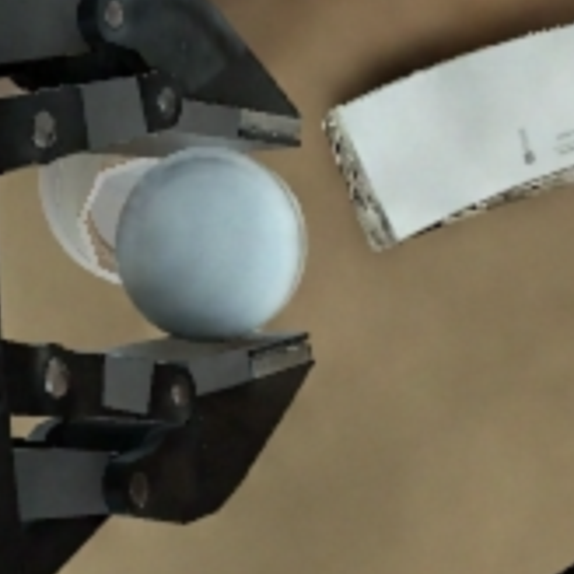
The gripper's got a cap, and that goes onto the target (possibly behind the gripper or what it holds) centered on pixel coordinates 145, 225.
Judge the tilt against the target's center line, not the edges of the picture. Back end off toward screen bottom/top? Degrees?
Toward screen top, 13.6°

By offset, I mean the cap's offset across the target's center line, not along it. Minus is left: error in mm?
13.1 mm

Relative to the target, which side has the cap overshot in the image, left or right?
Right

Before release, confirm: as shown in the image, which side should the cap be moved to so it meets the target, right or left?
Left

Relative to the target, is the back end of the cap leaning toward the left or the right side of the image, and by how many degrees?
Toward the left side, 10.3 degrees

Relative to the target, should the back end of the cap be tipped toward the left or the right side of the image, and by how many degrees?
Toward the right side, 10.3 degrees
